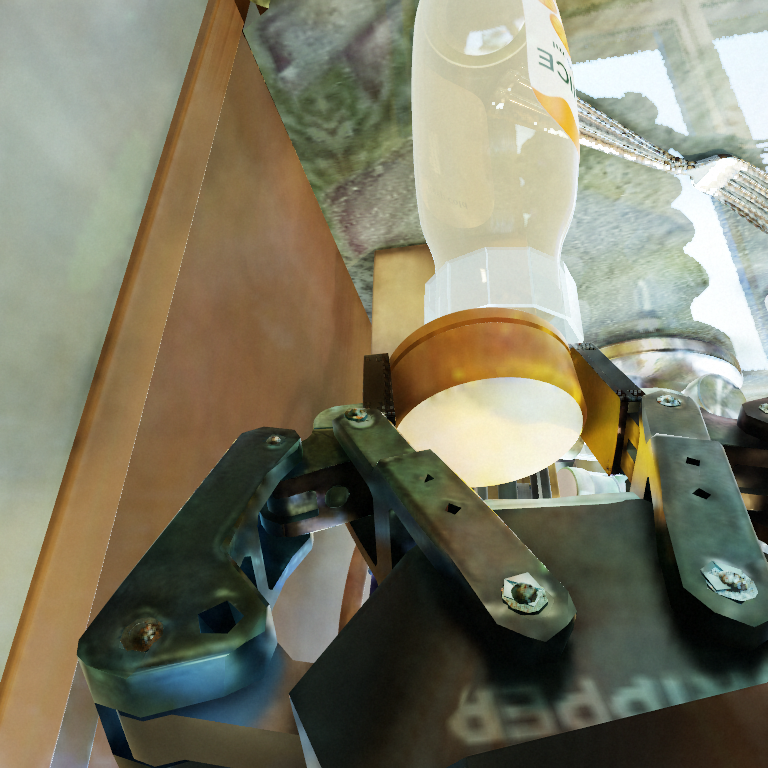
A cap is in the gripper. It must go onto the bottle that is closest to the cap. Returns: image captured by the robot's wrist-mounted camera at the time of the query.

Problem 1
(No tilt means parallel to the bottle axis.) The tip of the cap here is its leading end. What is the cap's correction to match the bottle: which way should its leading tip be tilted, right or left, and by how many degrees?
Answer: Right, 7 degrees

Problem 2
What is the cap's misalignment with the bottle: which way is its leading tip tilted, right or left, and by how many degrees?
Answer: Left, 7 degrees

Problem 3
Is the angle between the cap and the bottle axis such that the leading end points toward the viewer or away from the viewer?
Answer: away

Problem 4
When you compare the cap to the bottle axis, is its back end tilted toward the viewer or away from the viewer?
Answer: toward

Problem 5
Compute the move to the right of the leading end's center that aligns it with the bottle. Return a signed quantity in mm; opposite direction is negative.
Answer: +7.8

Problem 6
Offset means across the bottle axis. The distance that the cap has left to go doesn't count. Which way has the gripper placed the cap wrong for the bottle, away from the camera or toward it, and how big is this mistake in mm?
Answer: Toward the camera, 3.7 mm.

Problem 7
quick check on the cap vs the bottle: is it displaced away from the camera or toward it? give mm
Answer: toward the camera, 3.7 mm
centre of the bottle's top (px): (500, 350)
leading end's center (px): (475, 373)
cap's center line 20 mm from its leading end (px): (486, 427)
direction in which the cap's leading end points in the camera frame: [-0.04, -0.74, 0.67]
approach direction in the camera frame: [0.03, -0.88, 0.47]
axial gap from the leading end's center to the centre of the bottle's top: 9.7 mm
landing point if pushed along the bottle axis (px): (474, 345)
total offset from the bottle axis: 8.7 mm
